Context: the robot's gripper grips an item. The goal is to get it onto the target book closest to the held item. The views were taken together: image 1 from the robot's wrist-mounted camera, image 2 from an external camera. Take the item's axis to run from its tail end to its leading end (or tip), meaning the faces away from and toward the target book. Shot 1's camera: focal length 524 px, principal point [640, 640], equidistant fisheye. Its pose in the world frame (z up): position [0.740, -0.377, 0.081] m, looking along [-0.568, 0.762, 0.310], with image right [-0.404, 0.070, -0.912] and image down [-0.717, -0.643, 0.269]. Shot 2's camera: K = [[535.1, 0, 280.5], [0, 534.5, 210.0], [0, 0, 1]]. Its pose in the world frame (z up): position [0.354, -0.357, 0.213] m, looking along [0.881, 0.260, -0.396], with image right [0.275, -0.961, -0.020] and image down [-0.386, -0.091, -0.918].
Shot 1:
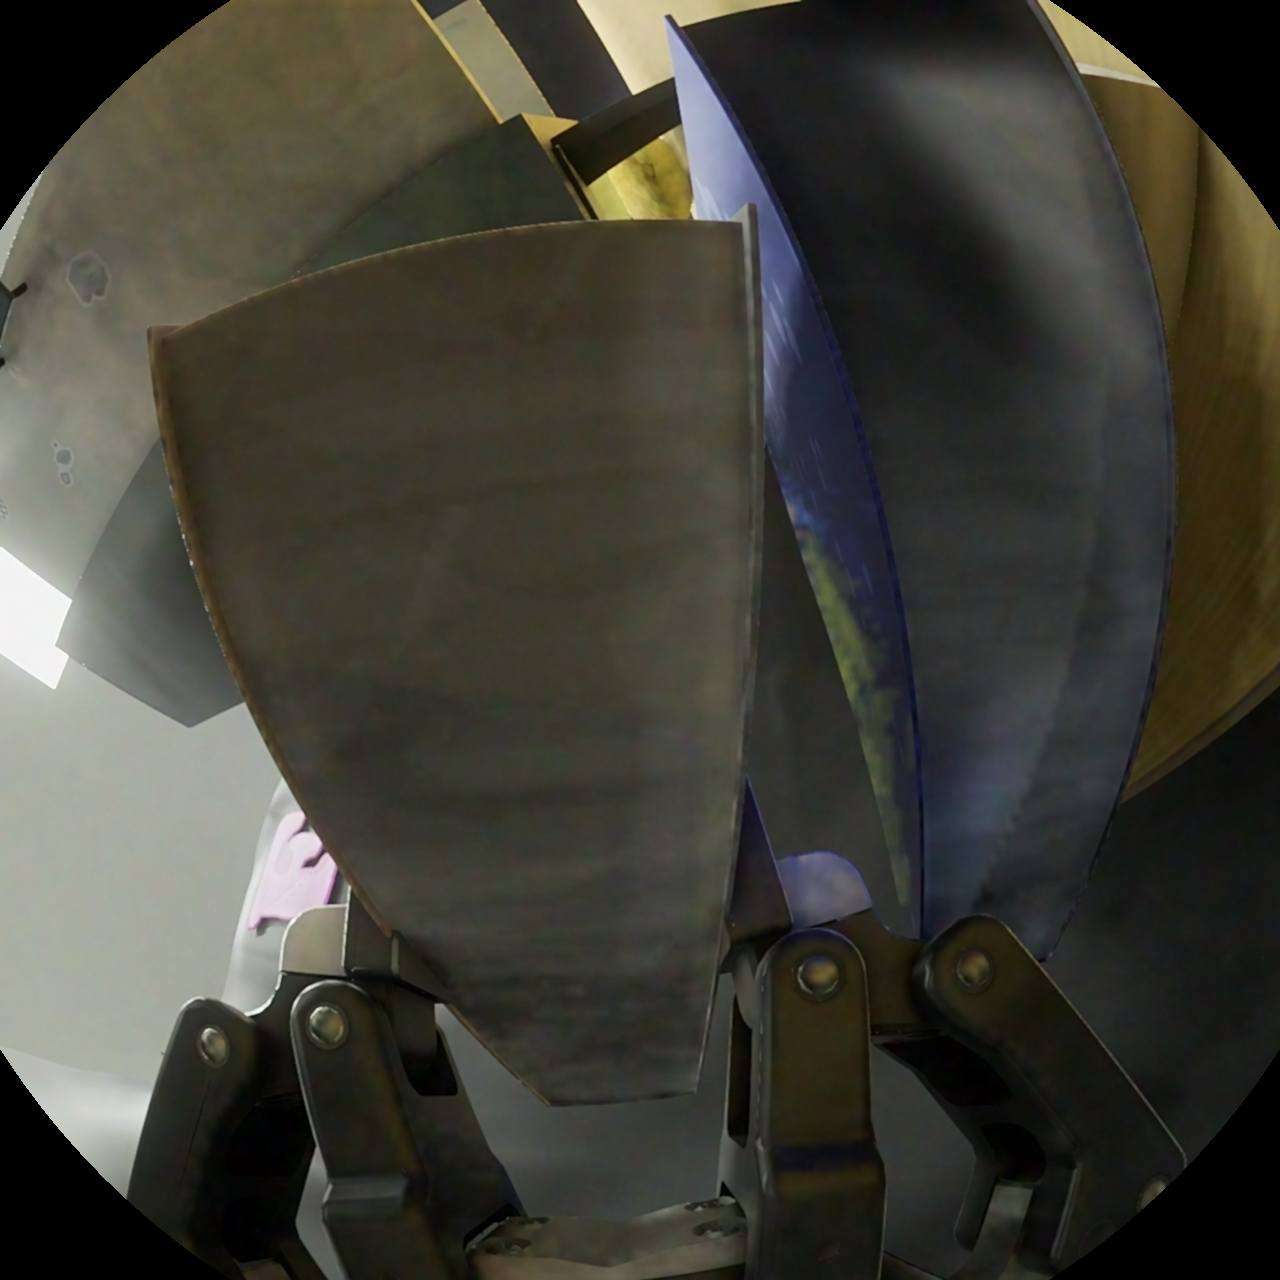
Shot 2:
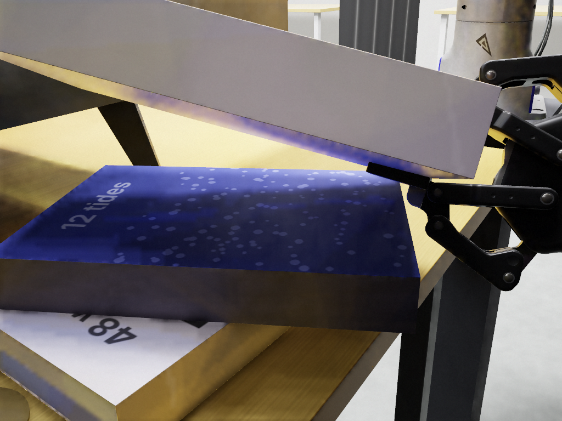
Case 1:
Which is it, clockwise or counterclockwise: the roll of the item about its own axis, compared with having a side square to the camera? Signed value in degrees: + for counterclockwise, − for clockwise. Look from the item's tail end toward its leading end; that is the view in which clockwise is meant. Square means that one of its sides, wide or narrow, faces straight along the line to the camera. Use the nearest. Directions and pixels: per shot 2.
-12
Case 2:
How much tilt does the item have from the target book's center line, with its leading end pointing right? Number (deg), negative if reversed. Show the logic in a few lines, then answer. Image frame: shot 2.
Leading end at [221, 121]
30 mm back along its center line: [234, 72]
If it were straight, that would be at [218, 70]
The difference has a component of 16.1 px right
At about 1.7 px/mm, that's 16.1 / 1.7 = 9.5 mm
Its tail end leans asin(9.5 / 30) = 18° that way, so its leading end points left
Final answer: -18
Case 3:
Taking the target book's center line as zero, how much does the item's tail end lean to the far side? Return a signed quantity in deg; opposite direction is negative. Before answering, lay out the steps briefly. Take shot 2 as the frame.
If it were straight, the item would be seen about 76° from end-on
It's seen about 93° from end-on
Its tail end leans 93 - 76 = 17° to the far side, so its leading end points to the near side
Final answer: 17
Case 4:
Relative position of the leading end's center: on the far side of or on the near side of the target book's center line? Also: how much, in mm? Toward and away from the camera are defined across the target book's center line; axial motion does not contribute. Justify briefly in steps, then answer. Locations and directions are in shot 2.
Shot 2: leading end at [221, 121], target book at [223, 207]
Shot 1: leading end at [630, 601], target book at [796, 500]
Let g be the gap along the axis, d the offset away from shot 2's camera, and s the offset to the right in shot 2
s ≈ 2.4 mm
In shot 2 it looks 52.0 mm out along the axis: 0.92 g + 0.39 d = 52.0
In shot 1 it looks 15.1 mm across the axis (down is positive): -1.0 d + 0.07 s = 15.1
Solving: g = 62.9 mm, d = -14.9 mm
Final answer: 14.9 mm to the near side
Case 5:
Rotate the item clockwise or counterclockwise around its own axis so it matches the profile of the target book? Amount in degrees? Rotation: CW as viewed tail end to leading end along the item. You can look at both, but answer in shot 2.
1° clockwise
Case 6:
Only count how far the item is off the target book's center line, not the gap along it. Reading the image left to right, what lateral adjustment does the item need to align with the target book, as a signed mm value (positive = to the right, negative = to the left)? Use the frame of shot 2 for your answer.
-2.4 mm
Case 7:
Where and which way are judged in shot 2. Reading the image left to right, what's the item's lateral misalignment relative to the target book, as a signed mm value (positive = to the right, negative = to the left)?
+2.4 mm
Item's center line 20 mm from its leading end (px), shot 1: [572, 607]
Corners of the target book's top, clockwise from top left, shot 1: [659, 10], [805, 569], [915, 1002], [705, 292]
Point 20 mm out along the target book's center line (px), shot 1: [737, 518]
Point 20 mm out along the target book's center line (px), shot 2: [222, 179]
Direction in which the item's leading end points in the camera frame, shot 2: [-0.26, 0.96, 0.08]
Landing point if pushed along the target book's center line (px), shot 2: [228, 215]
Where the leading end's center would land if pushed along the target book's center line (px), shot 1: [810, 545]
